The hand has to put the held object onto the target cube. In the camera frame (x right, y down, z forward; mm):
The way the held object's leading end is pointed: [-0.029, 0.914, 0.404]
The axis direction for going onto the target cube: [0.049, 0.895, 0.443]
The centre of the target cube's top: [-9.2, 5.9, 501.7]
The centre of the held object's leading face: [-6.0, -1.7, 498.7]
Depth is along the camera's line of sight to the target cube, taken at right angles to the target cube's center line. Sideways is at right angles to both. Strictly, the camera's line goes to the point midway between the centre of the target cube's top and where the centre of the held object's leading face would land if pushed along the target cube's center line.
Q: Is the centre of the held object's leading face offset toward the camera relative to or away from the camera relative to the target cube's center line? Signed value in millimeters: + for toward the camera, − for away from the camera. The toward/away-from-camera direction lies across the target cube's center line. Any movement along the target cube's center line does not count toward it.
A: 0

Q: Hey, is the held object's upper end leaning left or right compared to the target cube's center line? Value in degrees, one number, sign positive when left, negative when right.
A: -4.6

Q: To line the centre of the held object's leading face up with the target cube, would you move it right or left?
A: left

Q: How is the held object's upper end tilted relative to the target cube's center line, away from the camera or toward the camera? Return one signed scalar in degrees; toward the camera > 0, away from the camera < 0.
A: -2.3
